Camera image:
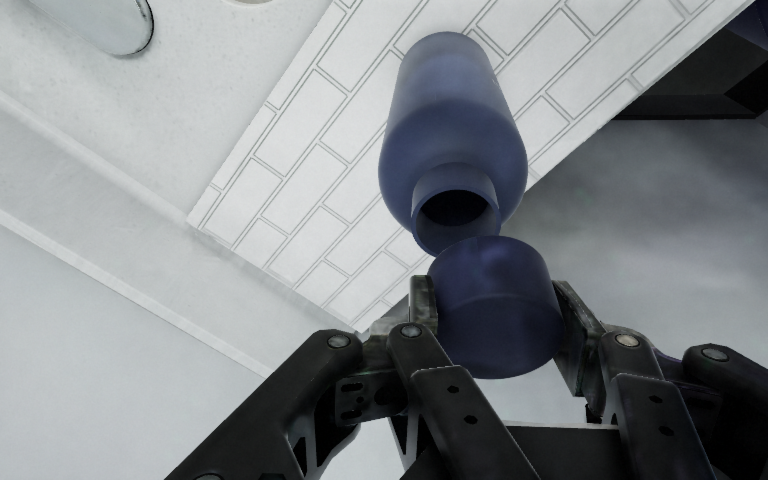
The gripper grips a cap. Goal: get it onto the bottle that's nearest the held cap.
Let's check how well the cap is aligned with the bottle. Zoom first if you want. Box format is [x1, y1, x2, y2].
[370, 130, 620, 380]
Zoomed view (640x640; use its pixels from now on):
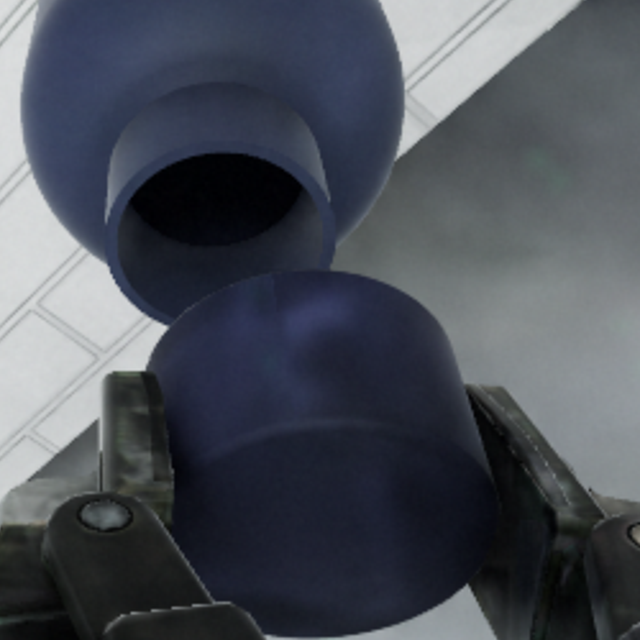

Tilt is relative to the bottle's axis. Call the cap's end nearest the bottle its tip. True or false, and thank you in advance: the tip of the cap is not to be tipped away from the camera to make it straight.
False

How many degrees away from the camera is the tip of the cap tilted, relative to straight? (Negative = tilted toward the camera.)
-7°

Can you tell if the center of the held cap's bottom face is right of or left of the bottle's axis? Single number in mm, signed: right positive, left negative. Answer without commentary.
+8.8

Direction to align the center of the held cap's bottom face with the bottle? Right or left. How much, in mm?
8.8 mm left

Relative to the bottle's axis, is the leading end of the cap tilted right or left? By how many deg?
1° left

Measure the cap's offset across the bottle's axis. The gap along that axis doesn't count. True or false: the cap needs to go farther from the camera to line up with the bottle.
False

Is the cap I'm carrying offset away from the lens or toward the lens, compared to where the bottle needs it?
It's offset away from the lens.
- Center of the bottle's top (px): [219, 243]
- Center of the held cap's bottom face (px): [295, 383]
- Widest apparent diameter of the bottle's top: 231 px
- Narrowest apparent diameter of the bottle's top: 193 px
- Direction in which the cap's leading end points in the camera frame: [0.04, -0.65, 0.76]
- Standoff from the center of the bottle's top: 31.2 mm
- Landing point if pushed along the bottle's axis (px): [277, 261]
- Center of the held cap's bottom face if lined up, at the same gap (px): [228, 362]
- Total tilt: 7°
